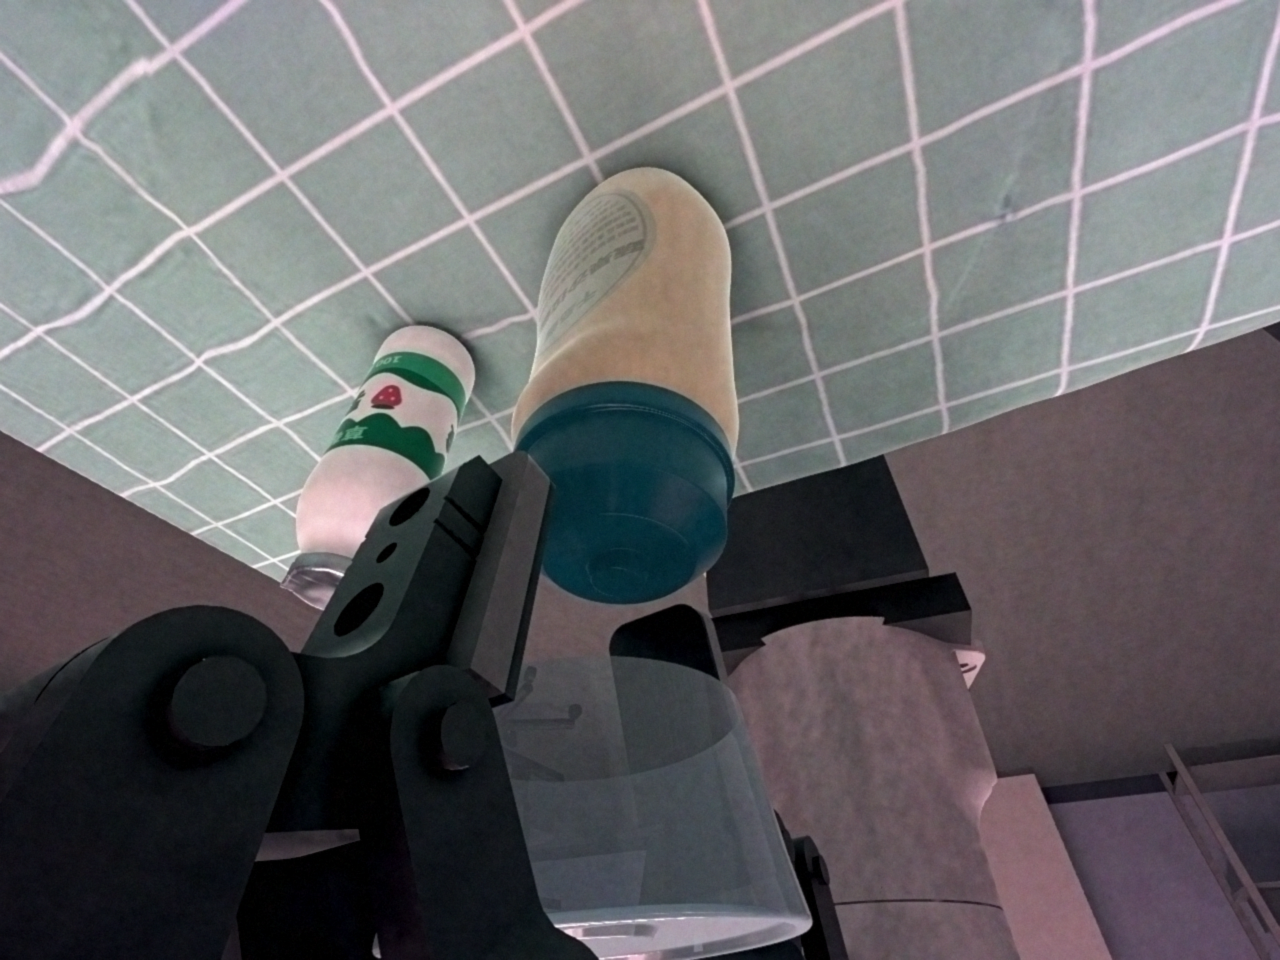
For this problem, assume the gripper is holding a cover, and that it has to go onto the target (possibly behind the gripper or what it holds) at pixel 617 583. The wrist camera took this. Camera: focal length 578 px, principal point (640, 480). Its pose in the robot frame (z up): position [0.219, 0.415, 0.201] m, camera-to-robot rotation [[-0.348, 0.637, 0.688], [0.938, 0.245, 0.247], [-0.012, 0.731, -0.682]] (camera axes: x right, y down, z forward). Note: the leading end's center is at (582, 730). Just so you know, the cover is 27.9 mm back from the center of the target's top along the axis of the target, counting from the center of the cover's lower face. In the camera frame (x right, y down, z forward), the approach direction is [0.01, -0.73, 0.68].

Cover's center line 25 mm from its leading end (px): (586, 940)
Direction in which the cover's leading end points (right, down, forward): [-0.08, -0.72, 0.69]
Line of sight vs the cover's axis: 69.7°
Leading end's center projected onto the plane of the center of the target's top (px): (594, 574)
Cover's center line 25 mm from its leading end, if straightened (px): (566, 942)

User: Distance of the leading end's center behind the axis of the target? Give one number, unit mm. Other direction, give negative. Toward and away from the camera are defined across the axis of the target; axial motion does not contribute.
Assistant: -2.7

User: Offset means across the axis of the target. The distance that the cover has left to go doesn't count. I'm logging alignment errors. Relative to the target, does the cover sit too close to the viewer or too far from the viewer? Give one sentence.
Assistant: It sits too close to the viewer.

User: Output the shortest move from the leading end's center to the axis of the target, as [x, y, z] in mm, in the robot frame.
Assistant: [1.3, 4.9, 0.0]

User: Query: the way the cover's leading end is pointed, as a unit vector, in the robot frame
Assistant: [0.04, -0.09, -1.00]

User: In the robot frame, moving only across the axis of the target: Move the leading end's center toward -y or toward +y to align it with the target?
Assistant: +y

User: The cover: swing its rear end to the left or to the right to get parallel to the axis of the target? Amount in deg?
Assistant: Left, 5.5°

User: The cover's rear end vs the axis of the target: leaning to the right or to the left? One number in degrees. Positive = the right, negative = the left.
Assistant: 5.5

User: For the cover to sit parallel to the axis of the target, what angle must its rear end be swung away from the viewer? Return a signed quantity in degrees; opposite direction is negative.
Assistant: 0.9

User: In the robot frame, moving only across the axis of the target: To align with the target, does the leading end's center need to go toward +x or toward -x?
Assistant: +x
